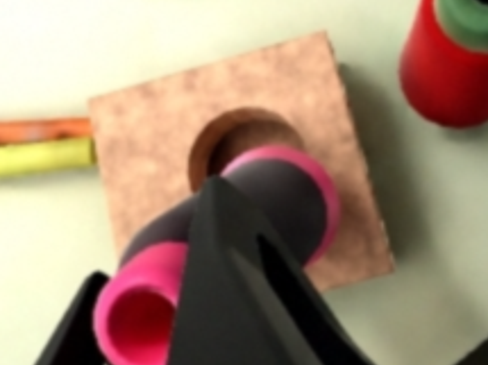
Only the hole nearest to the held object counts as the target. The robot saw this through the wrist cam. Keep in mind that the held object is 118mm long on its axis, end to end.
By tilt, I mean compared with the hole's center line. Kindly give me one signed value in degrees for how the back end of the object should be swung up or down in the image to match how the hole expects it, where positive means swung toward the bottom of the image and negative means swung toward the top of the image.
-12°
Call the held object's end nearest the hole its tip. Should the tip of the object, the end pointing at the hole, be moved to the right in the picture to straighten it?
No
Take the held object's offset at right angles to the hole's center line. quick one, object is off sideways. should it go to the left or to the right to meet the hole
to the left
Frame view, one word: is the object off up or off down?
down
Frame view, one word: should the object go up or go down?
up
